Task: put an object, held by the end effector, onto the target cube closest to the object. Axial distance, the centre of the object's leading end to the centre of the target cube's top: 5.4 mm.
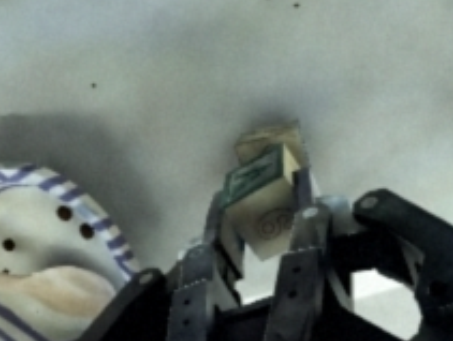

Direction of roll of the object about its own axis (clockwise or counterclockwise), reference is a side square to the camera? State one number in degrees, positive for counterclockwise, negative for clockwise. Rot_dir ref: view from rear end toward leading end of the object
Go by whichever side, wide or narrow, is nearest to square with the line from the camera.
34

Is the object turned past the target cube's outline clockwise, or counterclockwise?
counterclockwise

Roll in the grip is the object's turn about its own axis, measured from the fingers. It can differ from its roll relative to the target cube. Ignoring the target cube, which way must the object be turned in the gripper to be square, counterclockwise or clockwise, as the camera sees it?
It must be turned clockwise in the gripper.

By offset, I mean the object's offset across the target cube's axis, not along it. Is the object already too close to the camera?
No

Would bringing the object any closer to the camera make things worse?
No

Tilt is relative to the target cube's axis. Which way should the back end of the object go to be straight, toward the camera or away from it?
Toward the camera, by 11°.

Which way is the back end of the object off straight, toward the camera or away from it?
Away from the camera, by 11°.

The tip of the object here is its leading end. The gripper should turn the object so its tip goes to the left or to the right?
So the tip goes to the right.

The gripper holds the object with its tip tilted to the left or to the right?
The tip is tilted to the left.
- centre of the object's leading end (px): (272, 184)
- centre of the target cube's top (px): (275, 168)
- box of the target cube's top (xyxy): [233, 127, 316, 207]
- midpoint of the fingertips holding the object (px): (271, 196)
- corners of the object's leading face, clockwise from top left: (225, 172), (282, 140), (318, 194), (262, 223)
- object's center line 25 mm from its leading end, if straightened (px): (268, 203)
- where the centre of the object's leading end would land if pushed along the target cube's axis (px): (272, 180)
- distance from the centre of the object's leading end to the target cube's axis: 5.8 mm
